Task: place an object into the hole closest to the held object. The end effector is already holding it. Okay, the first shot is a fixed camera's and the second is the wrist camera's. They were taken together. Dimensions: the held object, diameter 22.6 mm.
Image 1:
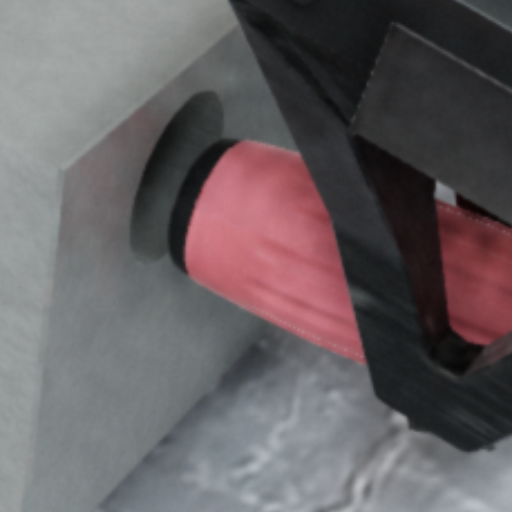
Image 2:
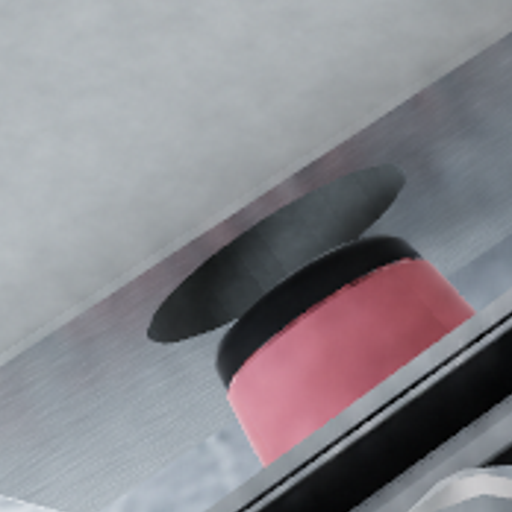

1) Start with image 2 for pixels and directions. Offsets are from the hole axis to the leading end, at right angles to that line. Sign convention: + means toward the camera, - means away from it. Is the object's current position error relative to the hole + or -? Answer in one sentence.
The error is -.

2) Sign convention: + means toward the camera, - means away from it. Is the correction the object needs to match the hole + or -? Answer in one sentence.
The correction is +.

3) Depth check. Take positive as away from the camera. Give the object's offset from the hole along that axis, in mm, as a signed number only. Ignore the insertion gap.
+2
